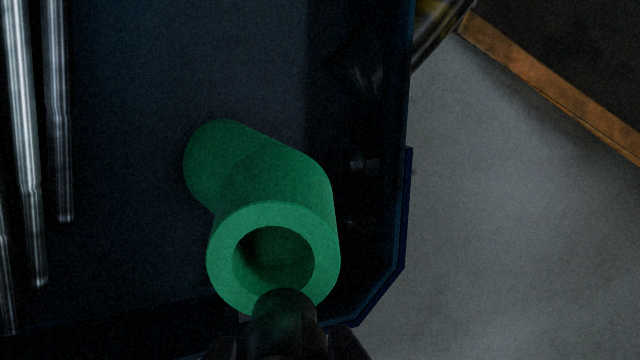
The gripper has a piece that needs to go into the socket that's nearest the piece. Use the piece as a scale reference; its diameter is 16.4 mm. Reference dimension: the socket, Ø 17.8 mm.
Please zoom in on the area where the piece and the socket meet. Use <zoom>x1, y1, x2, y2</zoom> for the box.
<zoom>210, 150, 420, 360</zoom>
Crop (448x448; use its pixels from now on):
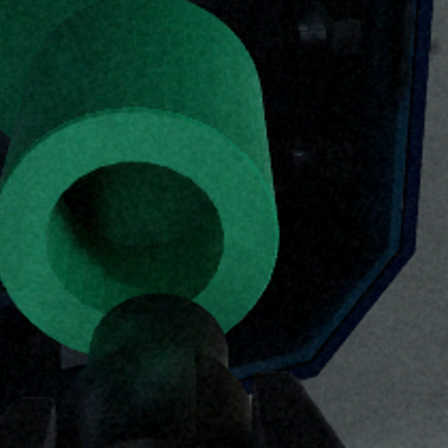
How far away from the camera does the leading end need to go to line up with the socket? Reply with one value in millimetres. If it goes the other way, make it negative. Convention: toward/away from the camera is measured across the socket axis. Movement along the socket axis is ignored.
-2.4
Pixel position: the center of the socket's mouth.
[134, 241]
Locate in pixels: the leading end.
[158, 349]
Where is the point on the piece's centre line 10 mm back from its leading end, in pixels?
[156, 415]
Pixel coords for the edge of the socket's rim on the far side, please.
[131, 318]
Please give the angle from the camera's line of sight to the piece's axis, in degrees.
33 degrees
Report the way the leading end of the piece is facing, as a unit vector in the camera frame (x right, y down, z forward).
[-0.03, -0.37, 0.93]
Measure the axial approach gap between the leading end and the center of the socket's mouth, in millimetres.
15.4 mm
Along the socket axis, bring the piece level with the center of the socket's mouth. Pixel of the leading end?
[161, 263]
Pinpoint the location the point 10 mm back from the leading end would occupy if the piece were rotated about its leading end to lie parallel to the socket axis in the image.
[156, 416]
